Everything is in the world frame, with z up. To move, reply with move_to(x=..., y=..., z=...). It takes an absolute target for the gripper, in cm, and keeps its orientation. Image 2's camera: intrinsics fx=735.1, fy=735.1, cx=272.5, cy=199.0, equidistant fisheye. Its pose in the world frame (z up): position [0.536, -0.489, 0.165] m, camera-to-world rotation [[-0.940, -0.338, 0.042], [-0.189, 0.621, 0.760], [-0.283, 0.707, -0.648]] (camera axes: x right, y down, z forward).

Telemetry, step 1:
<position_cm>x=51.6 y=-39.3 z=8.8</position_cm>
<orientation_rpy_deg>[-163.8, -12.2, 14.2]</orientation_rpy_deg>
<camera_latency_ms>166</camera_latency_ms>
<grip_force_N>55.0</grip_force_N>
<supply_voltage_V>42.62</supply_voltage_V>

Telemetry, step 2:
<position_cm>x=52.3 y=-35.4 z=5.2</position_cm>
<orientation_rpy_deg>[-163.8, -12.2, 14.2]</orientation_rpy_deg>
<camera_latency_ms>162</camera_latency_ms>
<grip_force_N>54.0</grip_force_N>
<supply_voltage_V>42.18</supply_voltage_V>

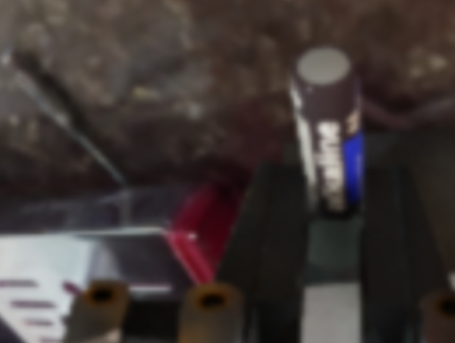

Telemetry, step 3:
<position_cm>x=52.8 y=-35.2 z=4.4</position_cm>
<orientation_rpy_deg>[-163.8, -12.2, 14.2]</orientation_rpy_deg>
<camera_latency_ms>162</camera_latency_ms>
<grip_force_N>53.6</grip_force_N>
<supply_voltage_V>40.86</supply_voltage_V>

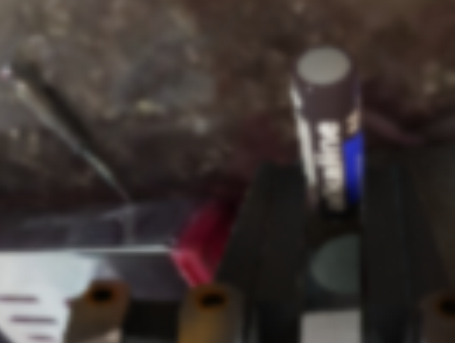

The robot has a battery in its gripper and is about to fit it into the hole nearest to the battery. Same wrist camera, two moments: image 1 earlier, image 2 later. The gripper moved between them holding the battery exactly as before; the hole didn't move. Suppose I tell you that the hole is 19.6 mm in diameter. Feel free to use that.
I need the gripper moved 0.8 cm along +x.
move_to(x=53.6, y=-35.2, z=4.4)
